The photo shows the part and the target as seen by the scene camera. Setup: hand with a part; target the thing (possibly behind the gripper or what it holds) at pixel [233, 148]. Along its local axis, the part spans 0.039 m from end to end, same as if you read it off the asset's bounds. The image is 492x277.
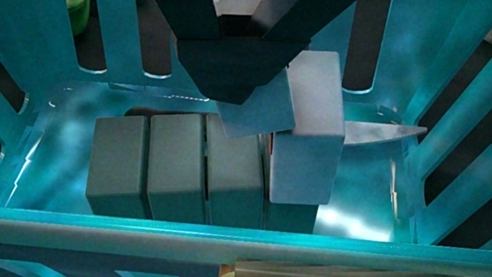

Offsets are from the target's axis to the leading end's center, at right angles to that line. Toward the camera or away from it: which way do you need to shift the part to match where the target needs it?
Away
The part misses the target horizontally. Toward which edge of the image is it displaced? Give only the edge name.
right
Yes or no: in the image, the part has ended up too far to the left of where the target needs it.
No
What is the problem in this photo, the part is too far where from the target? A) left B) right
B
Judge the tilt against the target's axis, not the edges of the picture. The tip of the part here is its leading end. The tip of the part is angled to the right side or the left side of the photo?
It is angled to the right side.
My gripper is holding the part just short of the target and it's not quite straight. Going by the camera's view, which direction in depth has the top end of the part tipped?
Away from the camera
